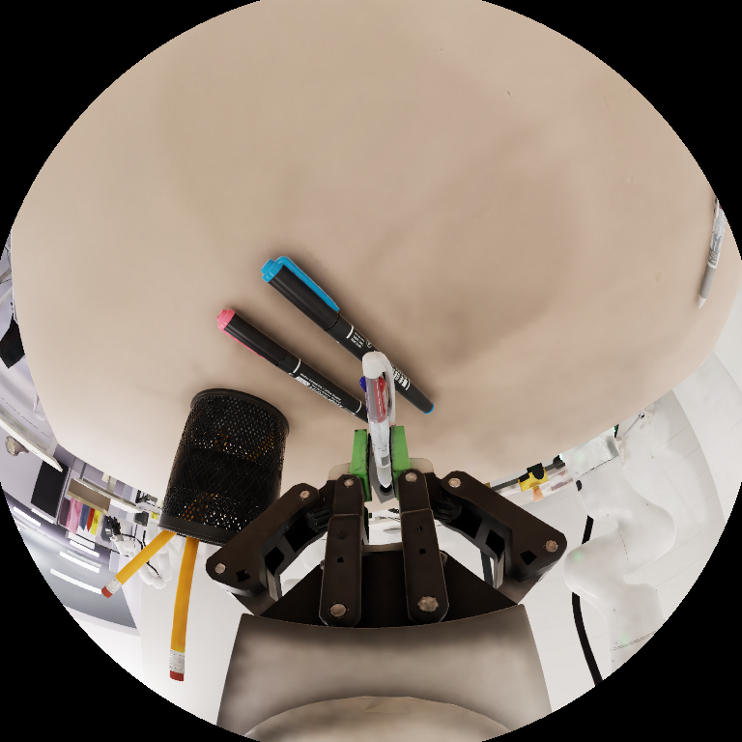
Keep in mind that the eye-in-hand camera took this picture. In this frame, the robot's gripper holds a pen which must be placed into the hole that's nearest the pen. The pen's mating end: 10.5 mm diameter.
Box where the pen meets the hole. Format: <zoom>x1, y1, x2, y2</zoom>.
<zoom>330, 440, 430, 540</zoom>
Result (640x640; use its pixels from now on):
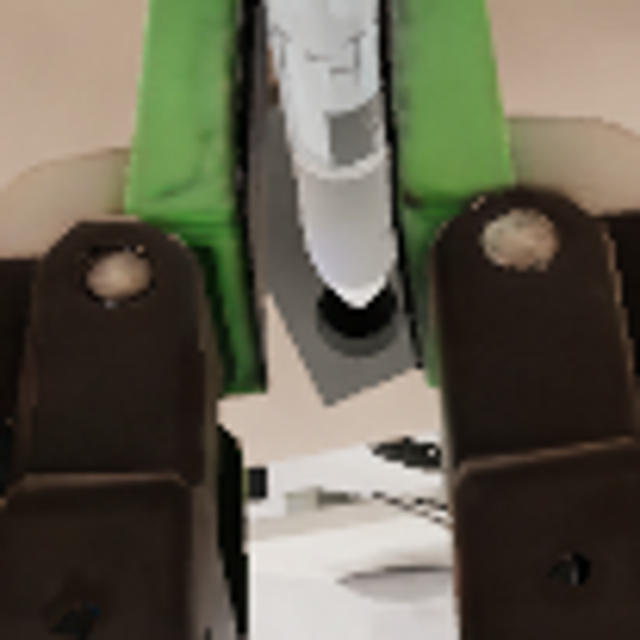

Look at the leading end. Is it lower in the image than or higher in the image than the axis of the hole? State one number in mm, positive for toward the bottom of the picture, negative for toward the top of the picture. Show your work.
Leading end at [359, 294], hole at [359, 316]
Gap along the axis ≈ 2.3 mm
Pushed straight in, it lands at [359, 292]
Its miss has a component of 23.5 px toward the top of the picture
Scale that way ≈ 7.38 px/mm
Offset = 23.5 / 7.38 = 3.2 mm
So: -3.2

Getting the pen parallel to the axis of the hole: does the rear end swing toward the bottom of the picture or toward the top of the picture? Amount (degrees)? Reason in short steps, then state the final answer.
Leading end at [359, 294]
50 mm back along its center line: [340, 135]
If it were straight, that would be at [364, 351]
The difference has a component of 211.9 px toward the top of the picture
At about 9.52 px/mm, that's 211.9 / 9.52 = 22.3 mm
Its rear end leans asin(22.3 / 50) = 26° that way, so its leading end points toward the bottom of the picture
So: Down, 26 deg

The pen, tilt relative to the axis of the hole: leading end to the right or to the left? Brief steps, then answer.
Leading end at [359, 294]
50 mm back along its center line: [340, 135]
If it were straight, that would be at [364, 351]
The difference has a component of 23.8 px to the left
At about 9.9 px/mm, that's 23.8 / 9.9 = 2.4 mm
Its rear end leans asin(2.4 / 50) = 3° that way, so its leading end points to the right
So: Right

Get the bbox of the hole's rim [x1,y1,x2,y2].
[315, 274, 402, 357]

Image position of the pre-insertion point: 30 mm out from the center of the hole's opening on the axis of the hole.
[361, 349]

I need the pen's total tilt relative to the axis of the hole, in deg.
27 deg
